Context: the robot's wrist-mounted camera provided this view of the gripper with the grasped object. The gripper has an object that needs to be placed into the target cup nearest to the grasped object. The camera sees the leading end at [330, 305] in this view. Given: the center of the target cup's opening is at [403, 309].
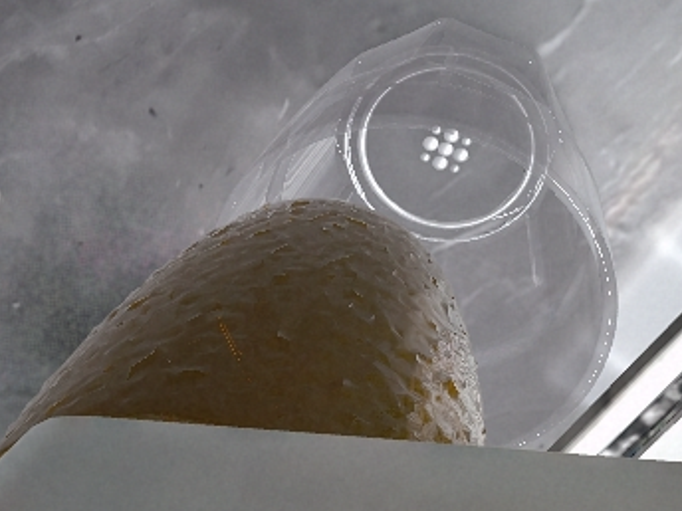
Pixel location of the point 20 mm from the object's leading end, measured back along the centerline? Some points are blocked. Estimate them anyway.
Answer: [306, 365]
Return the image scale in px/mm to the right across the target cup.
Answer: 5.0
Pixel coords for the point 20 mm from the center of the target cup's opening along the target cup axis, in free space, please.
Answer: [388, 365]
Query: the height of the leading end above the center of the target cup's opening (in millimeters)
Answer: 9.3
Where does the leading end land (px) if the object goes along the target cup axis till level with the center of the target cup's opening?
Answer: [339, 281]
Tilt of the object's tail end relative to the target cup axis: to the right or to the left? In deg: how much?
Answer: 1° left
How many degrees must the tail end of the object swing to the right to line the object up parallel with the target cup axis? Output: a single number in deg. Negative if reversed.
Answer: 1
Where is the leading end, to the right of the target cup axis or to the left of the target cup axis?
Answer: Left
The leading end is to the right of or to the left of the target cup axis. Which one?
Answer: Left
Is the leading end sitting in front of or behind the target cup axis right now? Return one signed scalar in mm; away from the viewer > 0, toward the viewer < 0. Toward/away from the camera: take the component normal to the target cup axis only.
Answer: -1.7
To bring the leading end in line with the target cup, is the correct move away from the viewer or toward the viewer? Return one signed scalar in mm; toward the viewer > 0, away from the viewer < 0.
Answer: -1.7
